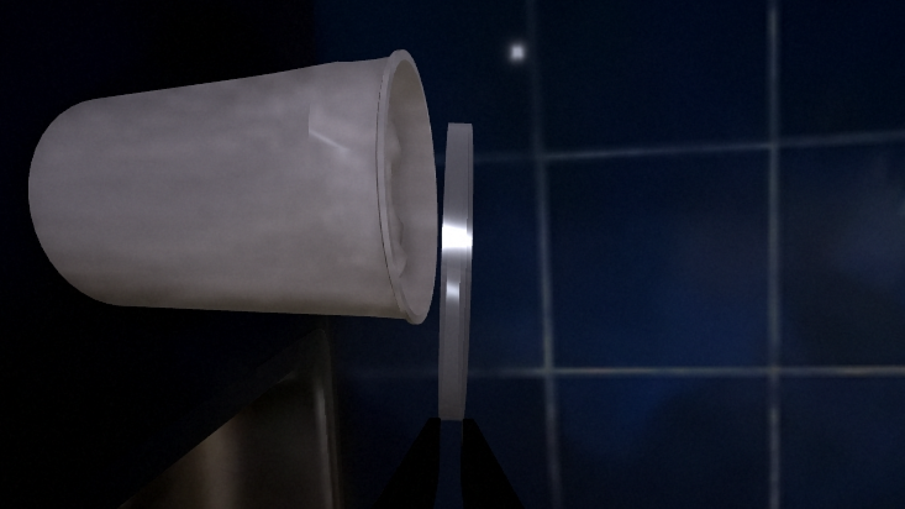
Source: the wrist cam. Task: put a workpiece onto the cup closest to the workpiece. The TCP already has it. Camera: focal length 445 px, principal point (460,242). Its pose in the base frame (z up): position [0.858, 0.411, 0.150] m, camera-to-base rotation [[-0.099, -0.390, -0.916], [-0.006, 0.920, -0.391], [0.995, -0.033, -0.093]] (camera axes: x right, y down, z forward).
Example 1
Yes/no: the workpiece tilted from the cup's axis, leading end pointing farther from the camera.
No
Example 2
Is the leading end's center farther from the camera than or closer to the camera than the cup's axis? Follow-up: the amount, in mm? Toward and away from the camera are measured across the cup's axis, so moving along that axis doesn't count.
Hard to tell from this view: probably between 12 mm closer and 0 mm. A closer look or another angle would help.
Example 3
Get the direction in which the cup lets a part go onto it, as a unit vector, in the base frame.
[0.00, 0.00, -1.00]
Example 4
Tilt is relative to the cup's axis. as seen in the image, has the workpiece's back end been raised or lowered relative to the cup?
it's been lowered.
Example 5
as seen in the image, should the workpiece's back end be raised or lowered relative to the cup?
it should be raised.
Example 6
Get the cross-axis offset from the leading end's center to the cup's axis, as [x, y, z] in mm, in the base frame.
[5.5, -33.4, 0.0]
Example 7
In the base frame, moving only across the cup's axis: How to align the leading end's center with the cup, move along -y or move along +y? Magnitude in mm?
-y, 33 mm
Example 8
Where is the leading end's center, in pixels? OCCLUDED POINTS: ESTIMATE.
(445,268)
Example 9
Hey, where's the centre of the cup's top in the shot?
(418,191)
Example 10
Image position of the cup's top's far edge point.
(437,199)
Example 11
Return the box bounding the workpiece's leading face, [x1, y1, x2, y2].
[438, 123, 449, 420]
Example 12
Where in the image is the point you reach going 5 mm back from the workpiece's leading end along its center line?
(457,268)
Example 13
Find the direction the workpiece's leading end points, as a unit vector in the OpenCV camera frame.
[-1.00, -0.03, -0.01]
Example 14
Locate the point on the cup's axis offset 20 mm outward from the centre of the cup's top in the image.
(464,189)
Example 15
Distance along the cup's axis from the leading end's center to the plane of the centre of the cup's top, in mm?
12 mm
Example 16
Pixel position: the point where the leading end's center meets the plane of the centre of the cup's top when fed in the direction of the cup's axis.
(417,269)
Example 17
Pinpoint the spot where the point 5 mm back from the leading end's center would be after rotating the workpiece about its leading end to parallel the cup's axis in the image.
(457,268)
